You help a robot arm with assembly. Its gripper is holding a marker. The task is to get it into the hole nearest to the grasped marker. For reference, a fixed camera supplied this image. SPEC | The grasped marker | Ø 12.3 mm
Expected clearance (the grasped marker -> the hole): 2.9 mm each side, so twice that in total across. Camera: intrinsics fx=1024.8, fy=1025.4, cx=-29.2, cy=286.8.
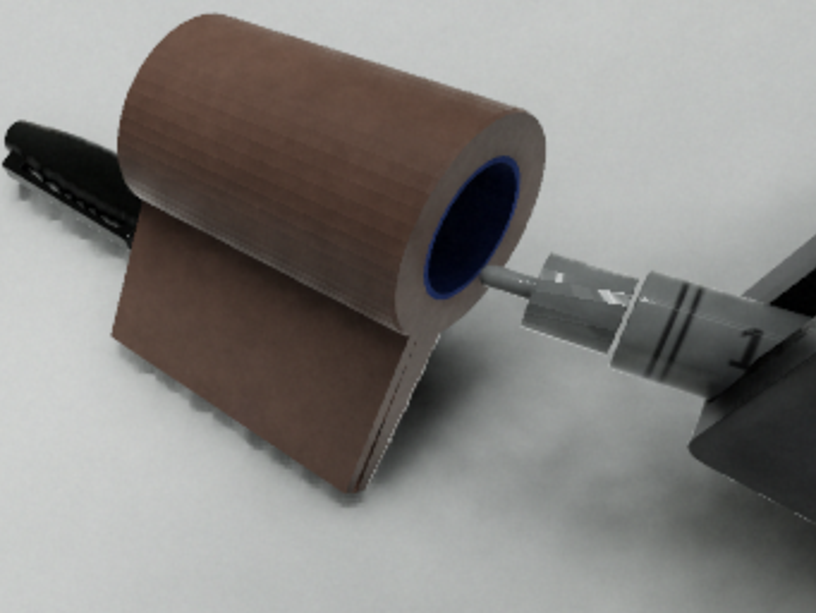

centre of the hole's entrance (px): [473, 229]
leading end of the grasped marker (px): [479, 272]
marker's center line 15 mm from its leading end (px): [613, 314]
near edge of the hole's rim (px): [445, 216]
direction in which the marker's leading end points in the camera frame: [-0.79, -0.34, 0.52]
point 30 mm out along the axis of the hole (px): [731, 337]
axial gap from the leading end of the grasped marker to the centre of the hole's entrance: 4 mm
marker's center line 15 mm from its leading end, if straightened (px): [601, 326]
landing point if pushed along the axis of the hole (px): [450, 259]
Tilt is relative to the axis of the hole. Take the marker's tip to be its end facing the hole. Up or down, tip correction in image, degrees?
Up 7°
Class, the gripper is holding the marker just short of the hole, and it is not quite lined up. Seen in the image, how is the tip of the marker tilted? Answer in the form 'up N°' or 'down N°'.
down 7°
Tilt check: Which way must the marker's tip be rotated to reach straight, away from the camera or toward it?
The tip must be rotated 14° away from the camera.
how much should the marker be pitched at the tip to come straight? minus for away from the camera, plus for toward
-14°
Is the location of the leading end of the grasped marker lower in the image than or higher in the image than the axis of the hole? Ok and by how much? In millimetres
4 mm lower
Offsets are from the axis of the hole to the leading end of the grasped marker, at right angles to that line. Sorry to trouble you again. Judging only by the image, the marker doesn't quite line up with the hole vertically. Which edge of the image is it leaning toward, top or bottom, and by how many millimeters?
Bottom, 4 mm
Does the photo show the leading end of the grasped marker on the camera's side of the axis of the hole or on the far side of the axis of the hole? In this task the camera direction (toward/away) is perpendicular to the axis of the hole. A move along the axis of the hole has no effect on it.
camera's side
